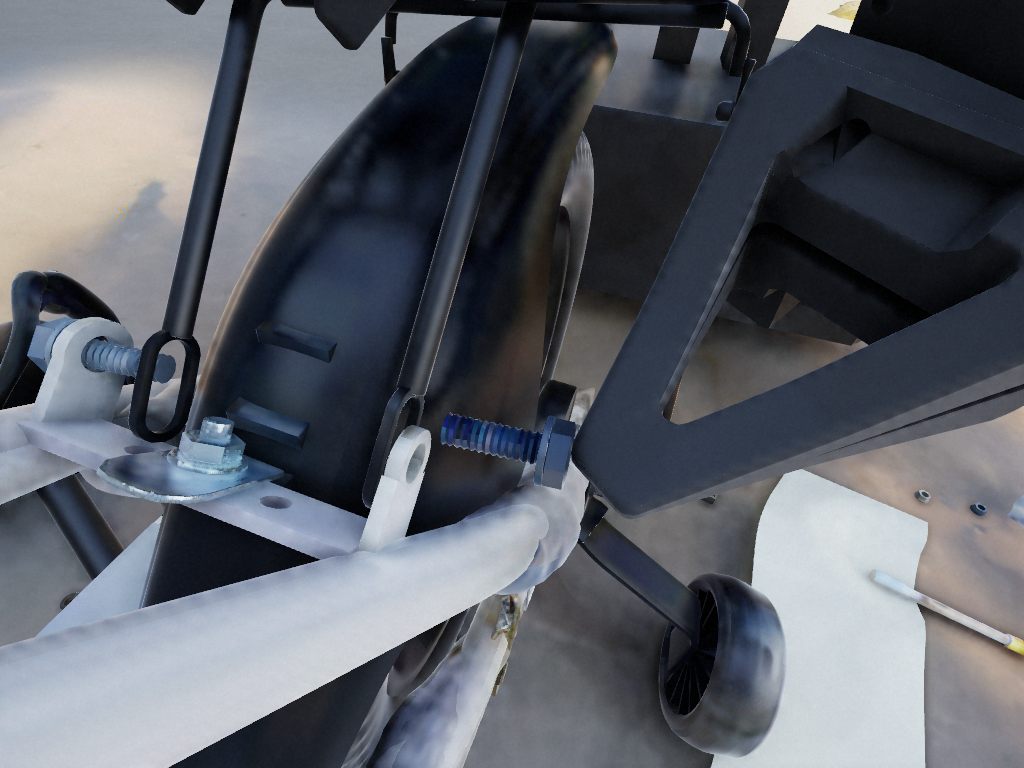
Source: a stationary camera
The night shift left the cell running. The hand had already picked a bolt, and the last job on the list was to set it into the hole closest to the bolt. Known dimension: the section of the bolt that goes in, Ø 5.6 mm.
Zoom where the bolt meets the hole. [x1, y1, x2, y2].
[380, 280, 660, 560]
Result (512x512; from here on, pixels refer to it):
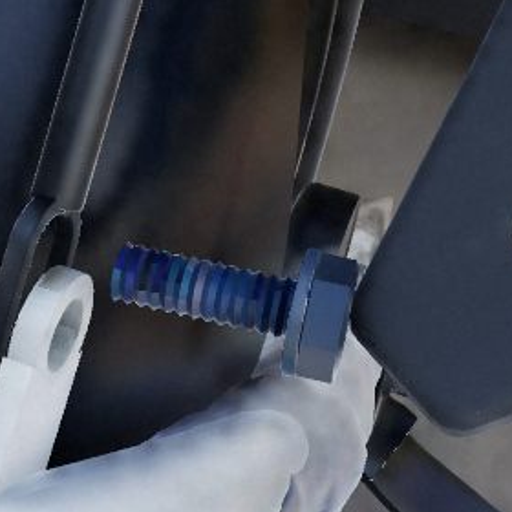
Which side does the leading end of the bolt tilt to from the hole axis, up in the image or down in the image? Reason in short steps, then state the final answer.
Leading end at (121, 271)
20 mm back along its center line: (326, 317)
If it were straight, that would be at (322, 332)
The difference has a component of 16.1 px up in the image
At about 10.95 px/mm, that's 16.1 / 10.95 = 1.5 mm
Its back end leans asin(1.5 / 20) = 4° that way, so its leading end points down in the image
Answer: Down
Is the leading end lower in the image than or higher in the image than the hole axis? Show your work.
Leading end at (121, 271), hole at (66, 335)
Gap along the axis ≈ 2.7 mm
Pushed straight in, it lands at (95, 263)
Its miss has a component of 77.8 px up in the image
Scale that way ≈ 10.71 px/mm
Offset = 77.8 / 10.71 = 7.3 mm
Answer: Higher
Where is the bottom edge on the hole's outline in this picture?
(53, 373)
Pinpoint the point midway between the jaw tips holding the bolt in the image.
(396, 377)
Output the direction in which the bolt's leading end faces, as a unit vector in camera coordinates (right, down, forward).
[-0.97, -0.20, 0.16]
